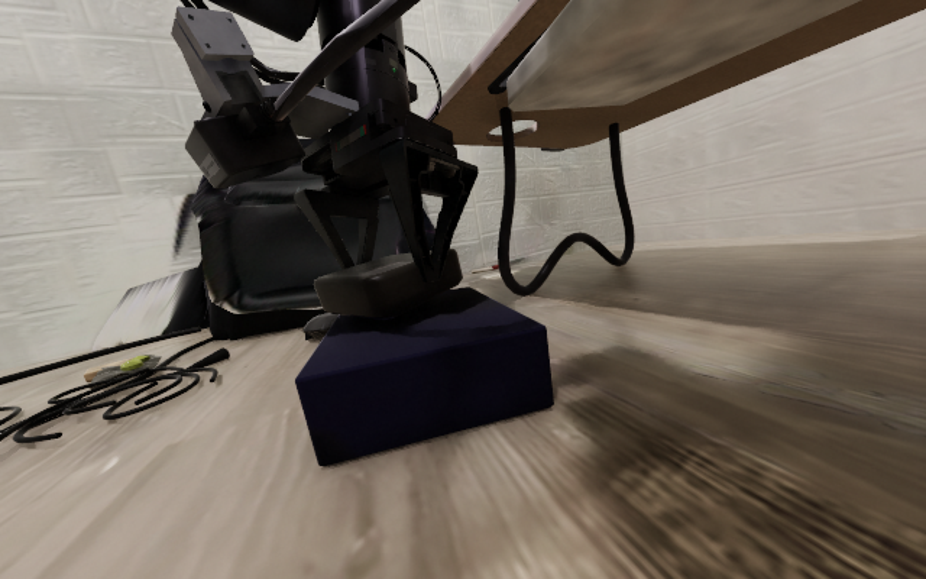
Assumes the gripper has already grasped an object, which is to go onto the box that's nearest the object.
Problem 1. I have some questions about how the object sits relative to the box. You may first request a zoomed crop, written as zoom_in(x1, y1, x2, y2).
zoom_in(80, 109, 550, 579)
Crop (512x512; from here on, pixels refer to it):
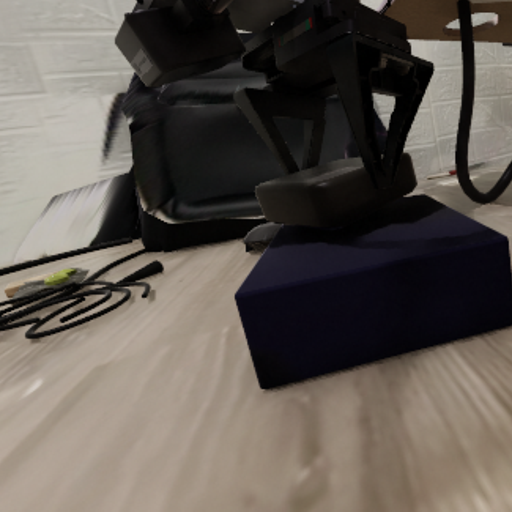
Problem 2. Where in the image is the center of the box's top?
[361, 223]
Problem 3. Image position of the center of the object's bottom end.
[344, 206]
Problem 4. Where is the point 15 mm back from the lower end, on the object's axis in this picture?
[338, 186]
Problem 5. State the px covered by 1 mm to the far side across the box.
0.3
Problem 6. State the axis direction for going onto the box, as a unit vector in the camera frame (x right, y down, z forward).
[0.15, 0.97, 0.18]
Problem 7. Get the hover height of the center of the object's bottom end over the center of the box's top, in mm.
11.5
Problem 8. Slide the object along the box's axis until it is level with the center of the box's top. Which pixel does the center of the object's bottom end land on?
[347, 221]
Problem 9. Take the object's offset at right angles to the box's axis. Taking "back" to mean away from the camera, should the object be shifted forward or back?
forward
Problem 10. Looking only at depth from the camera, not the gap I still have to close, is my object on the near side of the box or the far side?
It's on the far side.
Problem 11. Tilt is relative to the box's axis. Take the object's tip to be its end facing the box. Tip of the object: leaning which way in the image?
Right
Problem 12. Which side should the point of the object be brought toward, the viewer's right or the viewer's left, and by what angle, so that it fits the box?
The viewer's left, 4°
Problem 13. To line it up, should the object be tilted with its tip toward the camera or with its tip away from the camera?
Tilt it 4° with its tip toward the camera.
